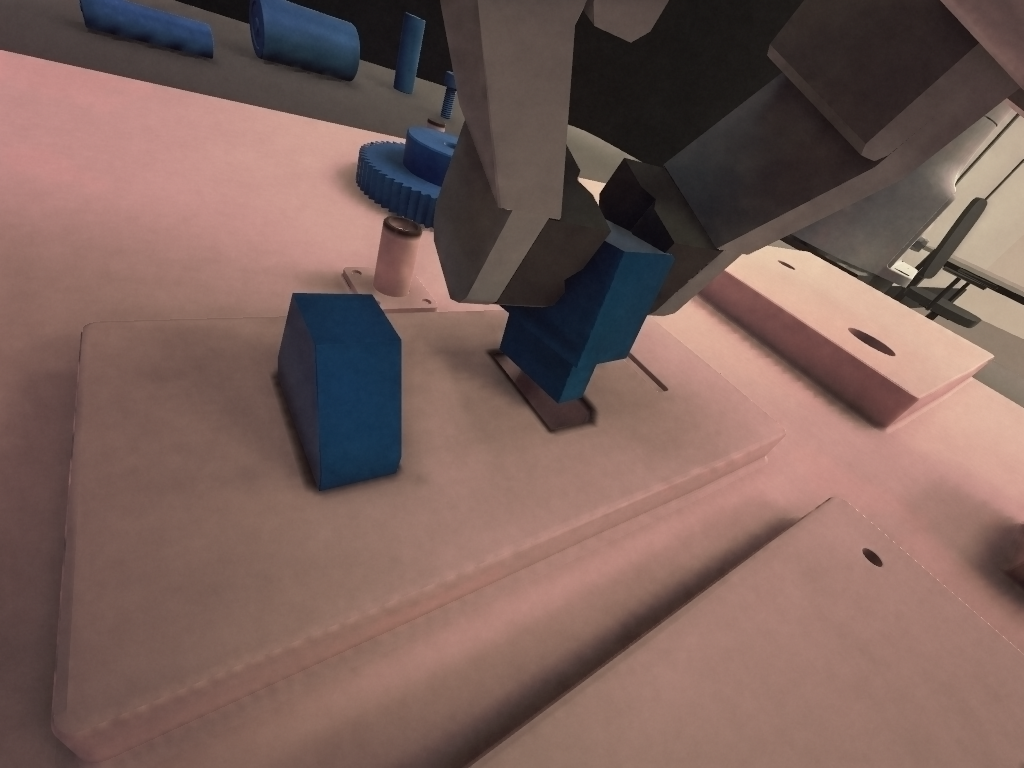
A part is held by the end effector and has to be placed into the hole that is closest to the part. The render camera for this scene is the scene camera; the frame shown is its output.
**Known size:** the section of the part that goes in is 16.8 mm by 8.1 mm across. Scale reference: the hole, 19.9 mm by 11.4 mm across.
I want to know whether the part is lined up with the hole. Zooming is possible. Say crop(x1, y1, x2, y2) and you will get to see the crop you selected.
crop(420, 260, 650, 490)
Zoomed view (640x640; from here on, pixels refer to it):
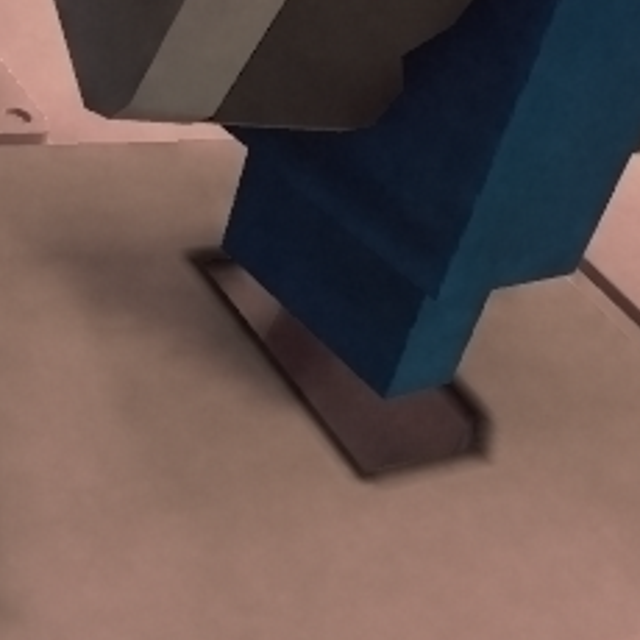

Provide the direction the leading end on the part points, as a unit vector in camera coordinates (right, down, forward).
[-0.27, 0.80, 0.53]

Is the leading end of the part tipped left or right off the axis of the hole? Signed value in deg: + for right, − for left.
4

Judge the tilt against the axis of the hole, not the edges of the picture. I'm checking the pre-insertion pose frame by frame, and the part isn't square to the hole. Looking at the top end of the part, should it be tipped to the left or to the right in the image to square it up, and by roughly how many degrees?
To the right, about 4°

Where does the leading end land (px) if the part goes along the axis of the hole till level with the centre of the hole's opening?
[322, 352]

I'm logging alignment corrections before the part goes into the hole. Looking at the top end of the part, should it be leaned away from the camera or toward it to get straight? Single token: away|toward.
toward

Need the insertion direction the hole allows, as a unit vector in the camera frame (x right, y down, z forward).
[-0.32, 0.74, 0.59]

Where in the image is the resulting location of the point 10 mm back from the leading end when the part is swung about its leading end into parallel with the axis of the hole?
[404, 180]

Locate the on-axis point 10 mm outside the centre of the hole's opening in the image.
[406, 225]

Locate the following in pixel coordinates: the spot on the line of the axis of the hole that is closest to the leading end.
[367, 305]

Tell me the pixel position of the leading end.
[342, 310]

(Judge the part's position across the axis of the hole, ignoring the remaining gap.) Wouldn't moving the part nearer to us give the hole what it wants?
No

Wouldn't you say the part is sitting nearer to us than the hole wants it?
Yes

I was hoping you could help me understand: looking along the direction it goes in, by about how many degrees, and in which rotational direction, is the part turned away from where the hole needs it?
3° counterclockwise

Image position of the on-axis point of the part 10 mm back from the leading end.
[395, 170]

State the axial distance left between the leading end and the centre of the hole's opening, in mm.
3.6

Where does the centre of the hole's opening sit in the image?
[346, 347]

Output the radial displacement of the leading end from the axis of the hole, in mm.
2.2
